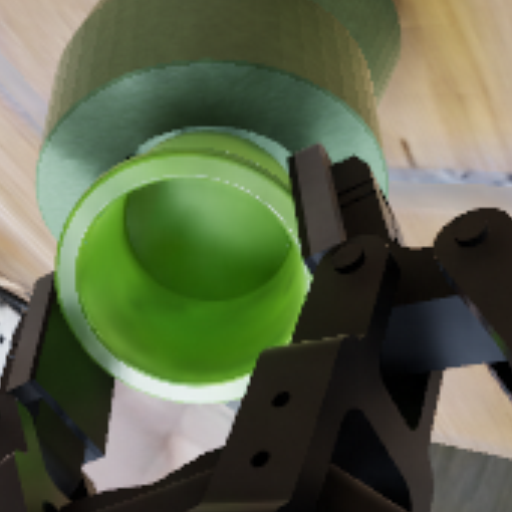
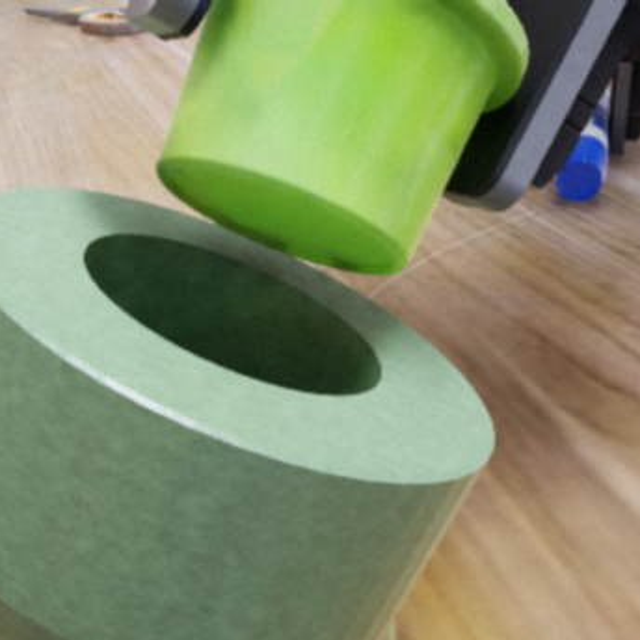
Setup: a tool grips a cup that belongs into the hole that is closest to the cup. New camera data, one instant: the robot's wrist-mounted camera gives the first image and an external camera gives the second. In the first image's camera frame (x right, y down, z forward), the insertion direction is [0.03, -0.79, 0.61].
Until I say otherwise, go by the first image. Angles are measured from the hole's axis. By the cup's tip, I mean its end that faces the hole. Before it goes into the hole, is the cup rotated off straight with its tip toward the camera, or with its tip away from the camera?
It's rotated with its tip away from the camera.
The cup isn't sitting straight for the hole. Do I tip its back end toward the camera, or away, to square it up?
Away
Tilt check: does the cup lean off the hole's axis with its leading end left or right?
right
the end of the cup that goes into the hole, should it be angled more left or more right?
left
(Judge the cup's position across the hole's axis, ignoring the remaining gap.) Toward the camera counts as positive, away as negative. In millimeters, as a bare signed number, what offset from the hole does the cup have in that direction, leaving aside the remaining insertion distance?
7.7
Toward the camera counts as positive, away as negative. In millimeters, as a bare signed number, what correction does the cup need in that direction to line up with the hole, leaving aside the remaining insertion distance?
-7.7
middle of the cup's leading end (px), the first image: (209, 218)
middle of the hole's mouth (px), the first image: (211, 201)
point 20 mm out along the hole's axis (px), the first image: (210, 267)
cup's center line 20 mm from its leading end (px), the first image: (199, 254)
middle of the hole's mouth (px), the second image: (235, 307)
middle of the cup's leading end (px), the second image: (278, 222)
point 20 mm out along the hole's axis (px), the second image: (290, 183)
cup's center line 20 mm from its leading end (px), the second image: (326, 102)
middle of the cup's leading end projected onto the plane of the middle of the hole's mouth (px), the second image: (246, 294)
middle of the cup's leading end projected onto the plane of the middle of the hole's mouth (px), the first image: (210, 178)
